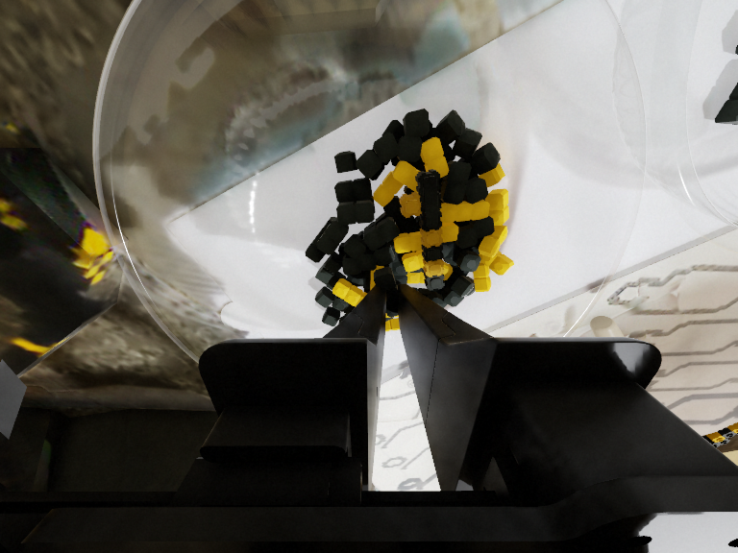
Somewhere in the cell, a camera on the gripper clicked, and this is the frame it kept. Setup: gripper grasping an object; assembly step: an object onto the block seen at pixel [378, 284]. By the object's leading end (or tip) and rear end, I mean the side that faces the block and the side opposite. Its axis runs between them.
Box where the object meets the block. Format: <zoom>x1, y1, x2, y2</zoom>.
<zoom>340, 230, 440, 330</zoom>
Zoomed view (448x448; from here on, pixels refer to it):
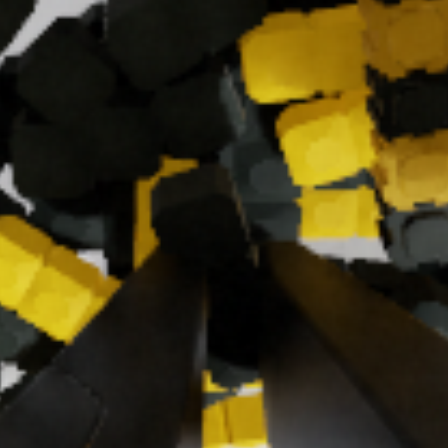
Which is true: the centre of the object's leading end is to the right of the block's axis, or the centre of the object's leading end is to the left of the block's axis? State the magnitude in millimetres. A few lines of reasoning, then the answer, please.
Leading end at (218, 262), block at (170, 242)
Gap along the axis ≈ 5.0 mm
Pushed straight on, it lands at (214, 238)
Its miss has a component of 44.5 px to the right
Scale that way ≈ 9.1 px/mm
Offset = 44.5 / 9.1 = 4.9 mm
So: right, 4.9 mm
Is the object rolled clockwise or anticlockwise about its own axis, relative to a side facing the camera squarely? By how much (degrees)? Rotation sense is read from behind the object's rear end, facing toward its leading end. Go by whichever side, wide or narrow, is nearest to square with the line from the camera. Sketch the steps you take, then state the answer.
Across its leading end, its midline runs from (180, 273) to (256, 251)
Square to the camera, that would run from (178, 267) to (258, 256)
So it's rolled about 10° anticlockwise
So: anticlockwise, 10°
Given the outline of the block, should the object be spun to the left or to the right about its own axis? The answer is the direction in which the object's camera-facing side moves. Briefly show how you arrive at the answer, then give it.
Across its leading end, its midline runs from (180, 273) to (256, 251)
Matched to the block, that would run from (178, 261) to (258, 262)
So it's rolled about 20° to the left
So: right
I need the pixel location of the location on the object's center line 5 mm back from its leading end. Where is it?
(221, 288)
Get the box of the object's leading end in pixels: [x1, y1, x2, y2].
[145, 157, 285, 355]
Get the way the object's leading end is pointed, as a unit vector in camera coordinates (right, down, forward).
[0.00, -0.49, 0.87]
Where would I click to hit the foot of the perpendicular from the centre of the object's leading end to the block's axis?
(172, 265)
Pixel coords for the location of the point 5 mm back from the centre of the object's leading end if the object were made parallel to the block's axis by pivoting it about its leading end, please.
(222, 287)
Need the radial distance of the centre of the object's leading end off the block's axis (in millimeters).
4.9 mm
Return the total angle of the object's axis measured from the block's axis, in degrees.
1°
